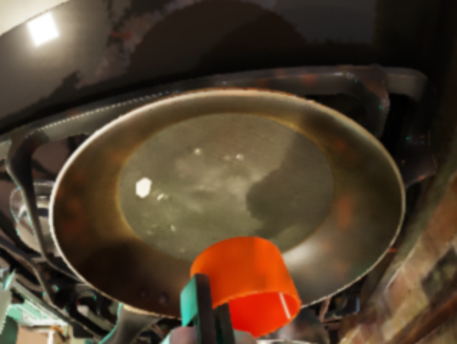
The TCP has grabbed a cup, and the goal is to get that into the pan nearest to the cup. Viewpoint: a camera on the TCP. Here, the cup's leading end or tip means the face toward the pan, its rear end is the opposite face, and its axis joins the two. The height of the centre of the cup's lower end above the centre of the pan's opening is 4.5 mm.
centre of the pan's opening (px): [229, 258]
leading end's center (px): [235, 264]
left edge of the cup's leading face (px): [192, 272]
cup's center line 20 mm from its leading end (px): [243, 294]
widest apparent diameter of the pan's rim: 346 px
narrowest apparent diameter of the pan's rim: 222 px
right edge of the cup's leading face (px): [277, 255]
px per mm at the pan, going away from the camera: 0.9
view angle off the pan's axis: 58°
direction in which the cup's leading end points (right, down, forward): [-0.24, -0.72, 0.65]
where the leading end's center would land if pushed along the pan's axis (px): [234, 257]
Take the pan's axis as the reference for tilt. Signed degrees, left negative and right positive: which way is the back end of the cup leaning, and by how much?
+8°
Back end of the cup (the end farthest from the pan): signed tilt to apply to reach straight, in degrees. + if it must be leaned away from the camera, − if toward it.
5°
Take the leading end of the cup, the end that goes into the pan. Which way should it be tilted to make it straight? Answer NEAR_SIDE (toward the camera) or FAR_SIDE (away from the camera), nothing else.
NEAR_SIDE
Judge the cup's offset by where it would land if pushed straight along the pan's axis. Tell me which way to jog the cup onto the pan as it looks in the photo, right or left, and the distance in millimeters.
Left, 3.1 millimeters
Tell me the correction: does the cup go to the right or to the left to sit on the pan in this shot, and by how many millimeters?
To the left, 3.1 millimeters
